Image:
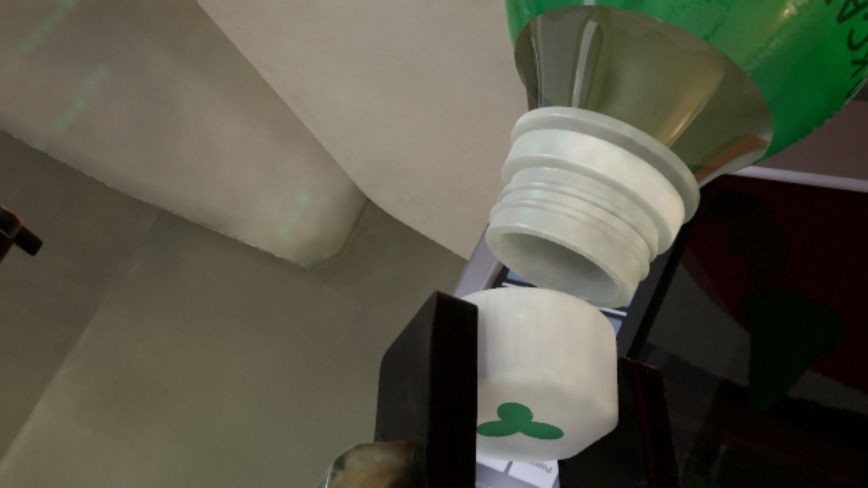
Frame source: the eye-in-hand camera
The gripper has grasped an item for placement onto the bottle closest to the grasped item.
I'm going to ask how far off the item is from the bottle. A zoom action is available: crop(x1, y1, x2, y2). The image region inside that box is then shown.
crop(360, 158, 690, 488)
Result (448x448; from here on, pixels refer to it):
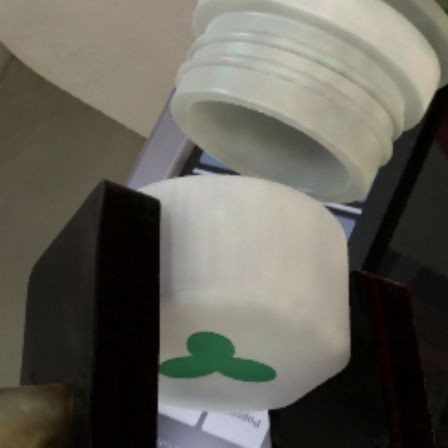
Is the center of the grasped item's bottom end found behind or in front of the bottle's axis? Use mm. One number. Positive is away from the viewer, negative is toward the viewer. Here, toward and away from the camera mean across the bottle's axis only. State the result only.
9.4
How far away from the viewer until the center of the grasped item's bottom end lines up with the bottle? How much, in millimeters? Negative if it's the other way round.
-9.4
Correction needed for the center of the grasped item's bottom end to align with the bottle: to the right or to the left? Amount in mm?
0.3 mm right
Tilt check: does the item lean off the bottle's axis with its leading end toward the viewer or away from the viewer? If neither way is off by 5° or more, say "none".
Away
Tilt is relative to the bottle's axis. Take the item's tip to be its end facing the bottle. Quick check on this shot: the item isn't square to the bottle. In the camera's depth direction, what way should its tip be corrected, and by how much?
Toward the camera, 18°
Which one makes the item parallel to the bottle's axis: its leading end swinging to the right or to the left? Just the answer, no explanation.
Right
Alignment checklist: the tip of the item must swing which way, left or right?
right
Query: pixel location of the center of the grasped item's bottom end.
(220, 240)
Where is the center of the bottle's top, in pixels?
(265, 150)
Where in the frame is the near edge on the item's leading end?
(237, 170)
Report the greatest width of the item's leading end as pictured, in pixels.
250
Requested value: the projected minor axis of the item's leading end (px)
130
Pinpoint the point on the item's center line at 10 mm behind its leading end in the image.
(218, 313)
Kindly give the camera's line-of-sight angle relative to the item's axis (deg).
59
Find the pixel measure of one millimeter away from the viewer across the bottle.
2.9
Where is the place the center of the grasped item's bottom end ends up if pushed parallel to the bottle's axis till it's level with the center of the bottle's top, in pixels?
(252, 172)
